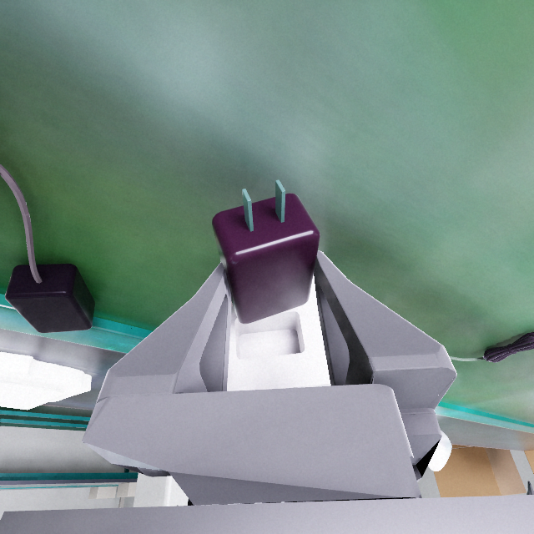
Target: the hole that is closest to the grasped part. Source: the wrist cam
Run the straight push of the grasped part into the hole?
Not yet. Roll the grasped part 14° clockwise, as seen from its back end. Shift the grasped part 10.5 mm towards the camera. Then slide it straight in.

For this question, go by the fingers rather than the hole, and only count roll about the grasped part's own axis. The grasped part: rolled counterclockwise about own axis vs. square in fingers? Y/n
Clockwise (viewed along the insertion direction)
yes

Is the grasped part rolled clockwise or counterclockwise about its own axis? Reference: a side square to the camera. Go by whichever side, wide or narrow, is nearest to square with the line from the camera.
counterclockwise
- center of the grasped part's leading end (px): [267, 296]
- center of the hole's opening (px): [268, 334]
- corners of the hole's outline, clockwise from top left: [234, 317], [298, 310], [305, 352], [236, 360]
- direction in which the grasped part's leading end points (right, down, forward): [0.02, 0.56, 0.83]
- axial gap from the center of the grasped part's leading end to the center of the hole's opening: 27.4 mm
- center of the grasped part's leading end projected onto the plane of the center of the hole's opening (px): [268, 318]
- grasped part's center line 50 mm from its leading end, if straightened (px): [264, 237]
